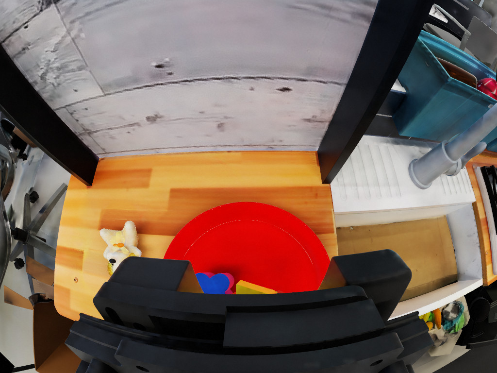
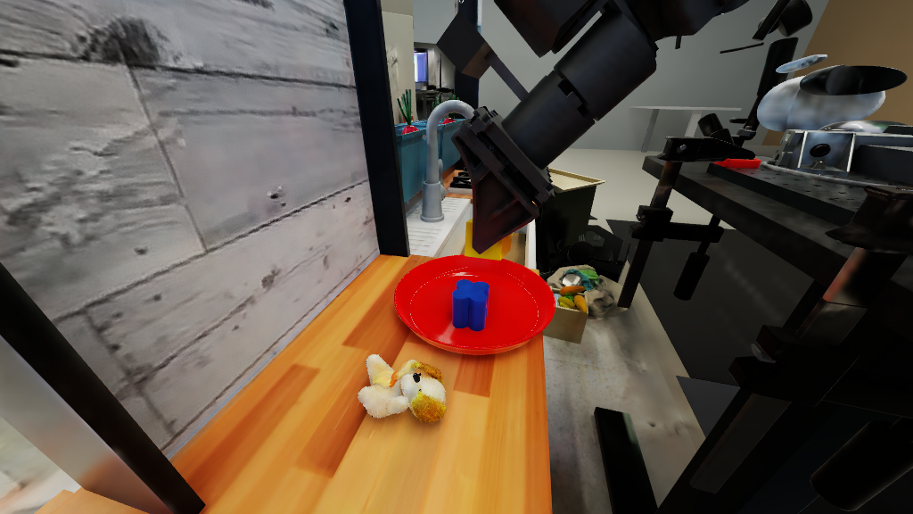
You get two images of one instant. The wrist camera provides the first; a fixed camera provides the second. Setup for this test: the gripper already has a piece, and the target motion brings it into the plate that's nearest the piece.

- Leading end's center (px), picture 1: (258, 308)
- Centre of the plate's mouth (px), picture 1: (245, 289)
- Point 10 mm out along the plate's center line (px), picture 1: (245, 290)
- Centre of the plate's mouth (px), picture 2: (473, 290)
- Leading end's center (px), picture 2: (487, 253)
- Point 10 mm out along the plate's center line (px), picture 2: (474, 283)
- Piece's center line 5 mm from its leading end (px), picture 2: (488, 249)
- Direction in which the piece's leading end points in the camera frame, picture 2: [-0.02, 0.88, 0.48]
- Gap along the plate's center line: 44.3 mm
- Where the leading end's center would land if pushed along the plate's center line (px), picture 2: (485, 286)
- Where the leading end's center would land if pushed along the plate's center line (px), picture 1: (256, 301)
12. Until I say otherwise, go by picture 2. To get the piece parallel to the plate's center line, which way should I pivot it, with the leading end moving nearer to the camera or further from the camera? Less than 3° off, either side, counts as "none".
none
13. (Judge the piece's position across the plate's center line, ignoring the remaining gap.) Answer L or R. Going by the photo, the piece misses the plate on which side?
R
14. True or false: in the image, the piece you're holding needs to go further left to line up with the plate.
True
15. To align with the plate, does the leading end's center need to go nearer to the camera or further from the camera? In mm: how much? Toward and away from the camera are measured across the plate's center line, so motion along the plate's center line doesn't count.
9.4 mm nearer
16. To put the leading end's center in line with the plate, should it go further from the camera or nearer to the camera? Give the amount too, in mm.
9.4 mm nearer
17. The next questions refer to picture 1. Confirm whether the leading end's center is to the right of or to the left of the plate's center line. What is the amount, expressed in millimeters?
11.1 mm right
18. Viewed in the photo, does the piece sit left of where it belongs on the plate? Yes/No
No
